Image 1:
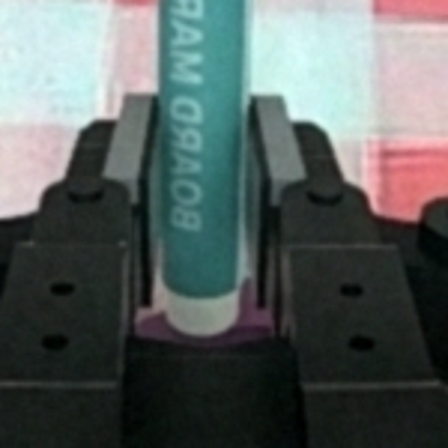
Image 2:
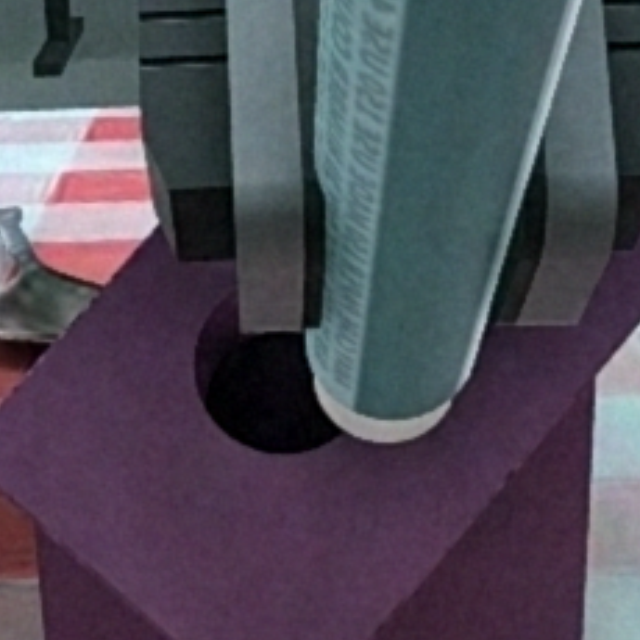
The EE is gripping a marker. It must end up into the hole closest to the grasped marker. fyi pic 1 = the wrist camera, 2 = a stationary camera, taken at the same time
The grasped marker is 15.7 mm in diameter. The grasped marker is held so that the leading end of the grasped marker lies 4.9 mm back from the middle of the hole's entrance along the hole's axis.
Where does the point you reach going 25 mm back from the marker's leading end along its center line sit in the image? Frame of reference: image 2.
(402, 273)
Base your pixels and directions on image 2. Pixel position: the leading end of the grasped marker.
(384, 379)
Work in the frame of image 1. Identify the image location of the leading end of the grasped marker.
(201, 316)
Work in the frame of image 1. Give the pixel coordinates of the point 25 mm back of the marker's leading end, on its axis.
(202, 207)
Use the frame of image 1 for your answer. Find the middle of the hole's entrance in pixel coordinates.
(252, 344)
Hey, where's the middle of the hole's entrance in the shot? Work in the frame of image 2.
(283, 364)
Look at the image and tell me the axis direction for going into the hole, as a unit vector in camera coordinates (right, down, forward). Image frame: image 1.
[-0.02, 0.99, 0.13]
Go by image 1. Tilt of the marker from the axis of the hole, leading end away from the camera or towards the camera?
Away
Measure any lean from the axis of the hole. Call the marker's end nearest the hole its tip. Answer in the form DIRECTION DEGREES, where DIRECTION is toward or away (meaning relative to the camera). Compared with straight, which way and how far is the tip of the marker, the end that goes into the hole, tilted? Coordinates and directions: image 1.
away 13
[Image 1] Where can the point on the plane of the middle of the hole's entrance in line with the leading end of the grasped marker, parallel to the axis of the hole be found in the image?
(201, 339)
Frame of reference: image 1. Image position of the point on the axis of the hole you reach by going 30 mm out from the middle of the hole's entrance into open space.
(256, 197)
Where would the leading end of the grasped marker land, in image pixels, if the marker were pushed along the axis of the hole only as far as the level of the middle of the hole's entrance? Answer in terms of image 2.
(380, 386)
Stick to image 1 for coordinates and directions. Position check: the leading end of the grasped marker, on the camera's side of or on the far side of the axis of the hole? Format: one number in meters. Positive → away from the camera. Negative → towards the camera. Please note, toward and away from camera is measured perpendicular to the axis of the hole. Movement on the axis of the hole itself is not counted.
0.002
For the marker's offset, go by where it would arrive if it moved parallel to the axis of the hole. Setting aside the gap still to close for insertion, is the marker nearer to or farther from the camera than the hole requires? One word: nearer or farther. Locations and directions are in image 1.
farther
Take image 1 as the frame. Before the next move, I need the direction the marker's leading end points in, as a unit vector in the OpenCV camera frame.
[-0.03, 0.94, 0.35]
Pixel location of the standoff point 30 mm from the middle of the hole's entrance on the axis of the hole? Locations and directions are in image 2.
(286, 314)
